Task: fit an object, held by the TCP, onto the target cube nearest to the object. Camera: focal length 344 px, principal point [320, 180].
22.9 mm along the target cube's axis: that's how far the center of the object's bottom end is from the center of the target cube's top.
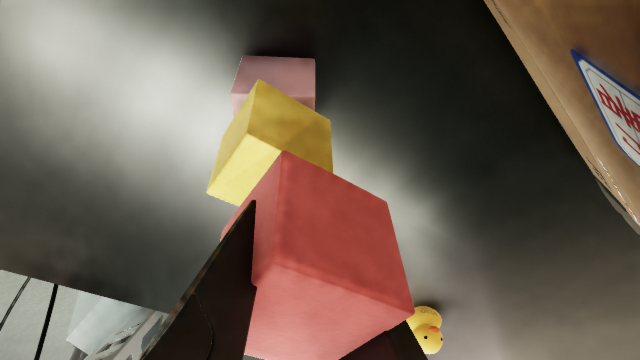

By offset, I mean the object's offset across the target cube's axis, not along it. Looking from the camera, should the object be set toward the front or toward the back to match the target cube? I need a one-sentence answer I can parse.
It should be set toward the back.

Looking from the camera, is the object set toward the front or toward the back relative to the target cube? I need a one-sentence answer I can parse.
It is set toward the front.

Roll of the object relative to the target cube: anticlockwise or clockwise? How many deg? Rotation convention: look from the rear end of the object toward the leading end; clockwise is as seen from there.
Anticlockwise, 1 degree

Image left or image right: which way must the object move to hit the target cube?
Image left

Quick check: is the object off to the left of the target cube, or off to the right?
It's off to the right.

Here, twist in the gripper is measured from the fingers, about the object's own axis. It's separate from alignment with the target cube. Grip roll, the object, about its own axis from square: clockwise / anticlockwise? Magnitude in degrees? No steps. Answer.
0 degrees

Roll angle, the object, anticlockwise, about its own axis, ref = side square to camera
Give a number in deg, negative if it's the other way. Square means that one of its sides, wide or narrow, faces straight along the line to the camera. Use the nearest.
-32

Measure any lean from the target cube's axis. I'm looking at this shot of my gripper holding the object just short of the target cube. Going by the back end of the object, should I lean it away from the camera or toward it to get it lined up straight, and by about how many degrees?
Away from the camera, 5°

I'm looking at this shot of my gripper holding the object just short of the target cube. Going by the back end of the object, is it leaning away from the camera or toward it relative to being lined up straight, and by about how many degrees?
Toward the camera, 5°

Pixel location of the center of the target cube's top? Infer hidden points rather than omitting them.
[268, 186]

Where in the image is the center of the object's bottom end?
[303, 214]

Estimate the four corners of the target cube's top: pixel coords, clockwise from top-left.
[246, 132], [335, 177], [284, 226], [204, 194]

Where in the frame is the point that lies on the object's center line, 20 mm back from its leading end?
[302, 272]

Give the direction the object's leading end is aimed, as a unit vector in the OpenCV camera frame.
[-0.03, -0.65, 0.76]

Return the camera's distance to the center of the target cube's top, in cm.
12.8 cm

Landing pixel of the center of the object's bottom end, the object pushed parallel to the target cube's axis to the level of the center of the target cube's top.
[304, 162]

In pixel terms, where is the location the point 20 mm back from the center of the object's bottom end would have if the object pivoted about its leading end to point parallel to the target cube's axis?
[301, 275]
